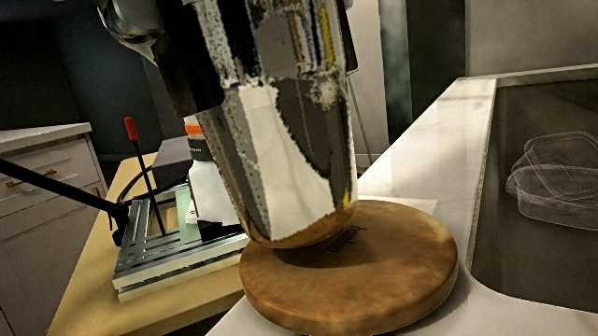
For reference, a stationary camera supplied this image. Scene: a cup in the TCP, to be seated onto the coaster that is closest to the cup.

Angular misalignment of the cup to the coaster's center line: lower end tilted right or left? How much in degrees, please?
right, 5°

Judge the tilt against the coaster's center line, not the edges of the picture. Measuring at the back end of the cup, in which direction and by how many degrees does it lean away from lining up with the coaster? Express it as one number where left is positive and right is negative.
+5°

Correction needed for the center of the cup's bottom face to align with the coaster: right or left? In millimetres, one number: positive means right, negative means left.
16.7

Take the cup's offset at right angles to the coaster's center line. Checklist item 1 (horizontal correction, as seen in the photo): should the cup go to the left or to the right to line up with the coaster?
Right

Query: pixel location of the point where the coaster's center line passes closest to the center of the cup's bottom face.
(339, 225)

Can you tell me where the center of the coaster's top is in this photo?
(342, 241)

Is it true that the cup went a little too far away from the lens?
Yes

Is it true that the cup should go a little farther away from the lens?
No

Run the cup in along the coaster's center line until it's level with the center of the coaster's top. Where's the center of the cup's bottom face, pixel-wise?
(306, 239)

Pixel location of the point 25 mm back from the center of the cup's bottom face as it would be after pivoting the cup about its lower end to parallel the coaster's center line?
(295, 175)

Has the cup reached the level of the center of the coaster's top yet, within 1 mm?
no

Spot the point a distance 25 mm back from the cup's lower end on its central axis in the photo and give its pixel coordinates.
(290, 175)

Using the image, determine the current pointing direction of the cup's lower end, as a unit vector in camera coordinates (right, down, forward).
[0.24, 0.93, 0.27]

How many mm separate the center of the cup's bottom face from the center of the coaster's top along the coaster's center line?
8.3 mm

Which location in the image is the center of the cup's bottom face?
(303, 223)

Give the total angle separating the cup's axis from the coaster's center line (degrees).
5°
